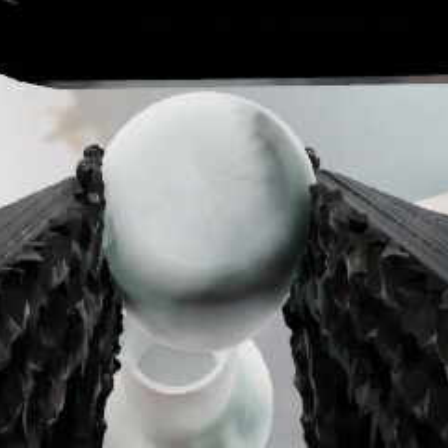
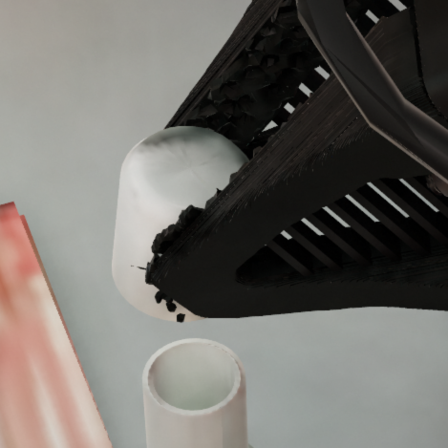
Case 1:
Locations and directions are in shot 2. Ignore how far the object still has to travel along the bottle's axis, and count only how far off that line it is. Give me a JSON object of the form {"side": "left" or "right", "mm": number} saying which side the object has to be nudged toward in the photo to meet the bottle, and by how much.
{"side": "right", "mm": 1.8}
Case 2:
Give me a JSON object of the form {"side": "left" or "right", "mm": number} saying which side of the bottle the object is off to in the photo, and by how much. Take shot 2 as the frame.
{"side": "left", "mm": 1.8}
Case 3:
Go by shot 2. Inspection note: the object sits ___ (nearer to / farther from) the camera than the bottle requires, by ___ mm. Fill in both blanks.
Farther from, 3.3 mm
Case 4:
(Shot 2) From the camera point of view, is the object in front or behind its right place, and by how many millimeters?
Behind, 3.3 mm
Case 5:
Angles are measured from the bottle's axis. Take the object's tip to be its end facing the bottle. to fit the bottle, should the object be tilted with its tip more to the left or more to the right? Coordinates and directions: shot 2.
right
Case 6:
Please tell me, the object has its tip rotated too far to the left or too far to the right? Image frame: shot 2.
Too far to the left.
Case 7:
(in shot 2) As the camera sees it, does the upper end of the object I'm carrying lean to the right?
Yes
